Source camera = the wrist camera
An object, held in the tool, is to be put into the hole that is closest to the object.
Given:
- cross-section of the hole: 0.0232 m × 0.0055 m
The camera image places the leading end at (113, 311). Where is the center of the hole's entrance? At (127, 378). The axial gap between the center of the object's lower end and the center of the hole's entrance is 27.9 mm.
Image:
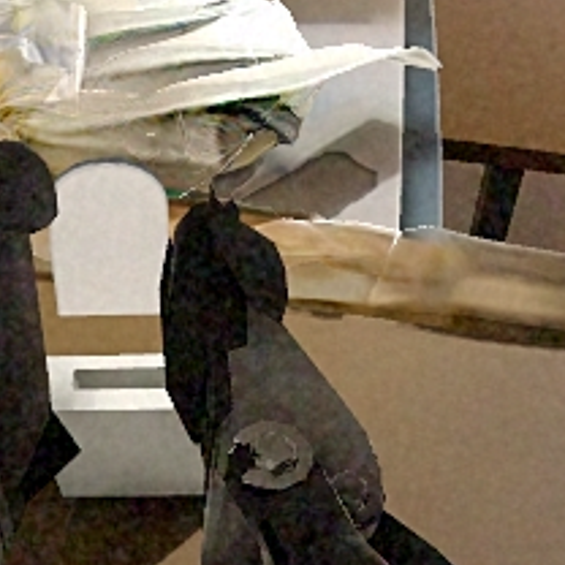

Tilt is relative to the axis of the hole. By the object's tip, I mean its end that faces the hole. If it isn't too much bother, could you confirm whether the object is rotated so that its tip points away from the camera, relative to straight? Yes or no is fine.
Yes
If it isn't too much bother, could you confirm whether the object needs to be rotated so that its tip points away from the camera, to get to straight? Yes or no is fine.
No
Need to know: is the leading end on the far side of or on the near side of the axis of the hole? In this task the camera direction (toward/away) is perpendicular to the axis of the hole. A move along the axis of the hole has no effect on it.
near side
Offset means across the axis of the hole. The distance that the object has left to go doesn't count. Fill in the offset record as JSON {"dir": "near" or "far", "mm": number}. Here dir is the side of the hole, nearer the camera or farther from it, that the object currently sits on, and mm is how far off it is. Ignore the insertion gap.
{"dir": "near", "mm": 5.8}
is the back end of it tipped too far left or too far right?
right
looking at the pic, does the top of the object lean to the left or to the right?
right
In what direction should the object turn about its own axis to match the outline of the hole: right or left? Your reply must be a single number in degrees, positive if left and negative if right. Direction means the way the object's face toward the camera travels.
3.5
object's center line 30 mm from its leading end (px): (107, 194)
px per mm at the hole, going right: 4.8
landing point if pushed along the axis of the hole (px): (130, 401)
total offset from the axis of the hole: 5.8 mm
